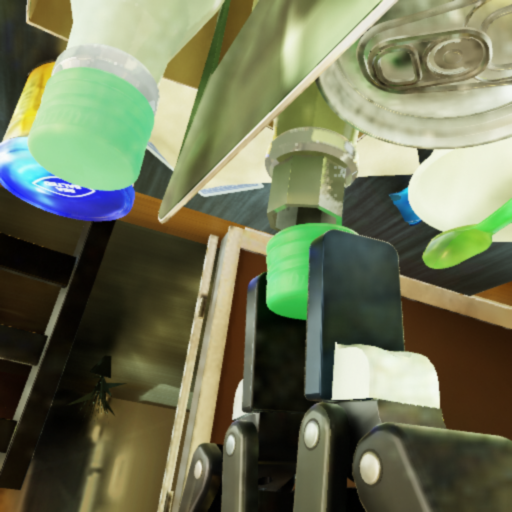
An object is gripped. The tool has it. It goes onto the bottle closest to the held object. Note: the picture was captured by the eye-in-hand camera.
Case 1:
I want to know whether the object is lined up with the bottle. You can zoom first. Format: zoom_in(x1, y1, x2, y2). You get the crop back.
zoom_in(250, 160, 420, 330)
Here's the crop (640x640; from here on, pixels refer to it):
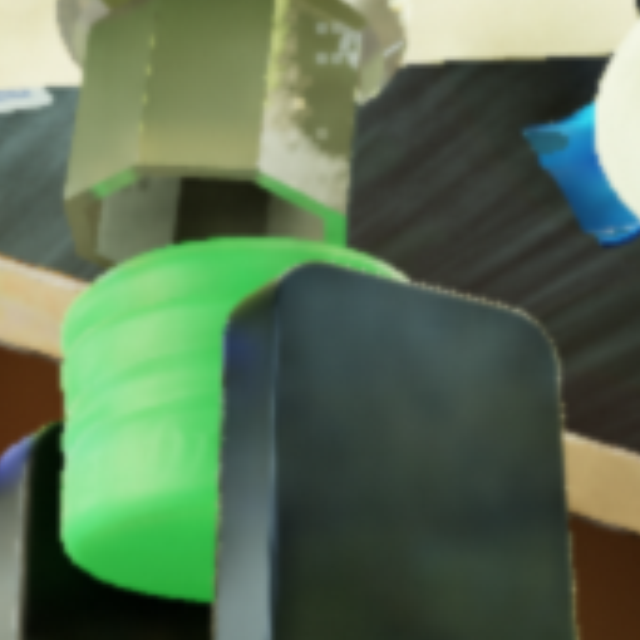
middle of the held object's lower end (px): (247, 306)
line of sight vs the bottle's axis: 62 deg
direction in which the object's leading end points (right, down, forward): [0.03, -0.93, 0.37]
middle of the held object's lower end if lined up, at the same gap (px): (200, 286)
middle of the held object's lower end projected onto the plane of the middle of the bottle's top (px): (252, 257)
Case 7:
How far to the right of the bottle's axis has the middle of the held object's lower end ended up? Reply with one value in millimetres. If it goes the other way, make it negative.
3
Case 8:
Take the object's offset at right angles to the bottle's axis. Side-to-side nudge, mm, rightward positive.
-3 mm
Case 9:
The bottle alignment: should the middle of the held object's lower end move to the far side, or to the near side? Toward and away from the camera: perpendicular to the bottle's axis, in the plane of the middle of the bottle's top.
near side
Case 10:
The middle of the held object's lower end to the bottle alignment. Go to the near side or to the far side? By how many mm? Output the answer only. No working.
near side, 2 mm
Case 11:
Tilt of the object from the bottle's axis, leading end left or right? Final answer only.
left
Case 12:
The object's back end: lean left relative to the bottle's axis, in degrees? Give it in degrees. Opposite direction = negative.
-6
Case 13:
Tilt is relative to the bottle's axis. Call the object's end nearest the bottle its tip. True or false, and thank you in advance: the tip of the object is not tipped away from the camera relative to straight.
True
